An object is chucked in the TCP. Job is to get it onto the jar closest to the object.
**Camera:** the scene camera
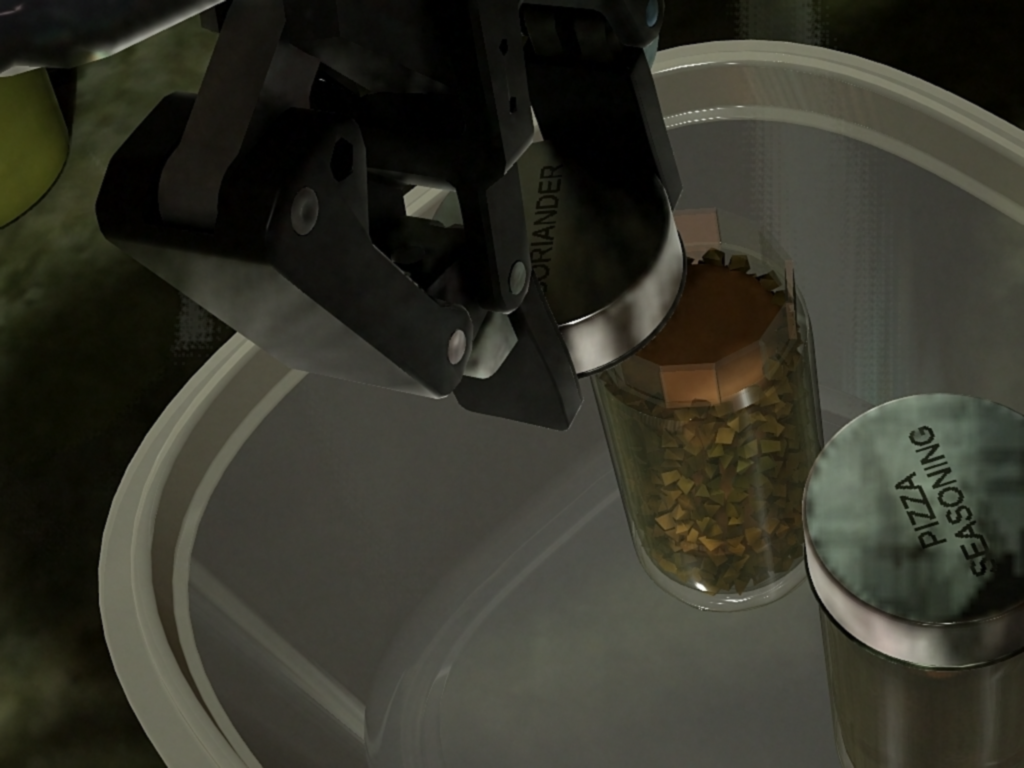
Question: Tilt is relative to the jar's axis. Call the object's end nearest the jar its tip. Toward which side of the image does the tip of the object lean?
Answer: Right

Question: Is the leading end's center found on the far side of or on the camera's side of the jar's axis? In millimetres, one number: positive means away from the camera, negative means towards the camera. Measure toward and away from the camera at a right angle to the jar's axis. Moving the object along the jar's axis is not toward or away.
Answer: 3.4

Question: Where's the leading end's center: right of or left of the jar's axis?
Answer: Left

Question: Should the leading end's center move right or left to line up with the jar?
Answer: Right

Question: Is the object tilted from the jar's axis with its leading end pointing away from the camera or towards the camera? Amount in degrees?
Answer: Towards, 1 degree

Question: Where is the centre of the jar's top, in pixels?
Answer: (688, 286)

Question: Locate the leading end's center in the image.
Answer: (562, 282)

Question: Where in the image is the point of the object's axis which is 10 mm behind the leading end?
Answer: (550, 246)

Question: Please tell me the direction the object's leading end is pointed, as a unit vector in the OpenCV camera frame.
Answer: [0.23, 0.59, 0.78]

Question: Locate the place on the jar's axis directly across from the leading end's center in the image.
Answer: (685, 270)

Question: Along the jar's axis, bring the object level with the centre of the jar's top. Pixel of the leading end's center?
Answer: (566, 299)
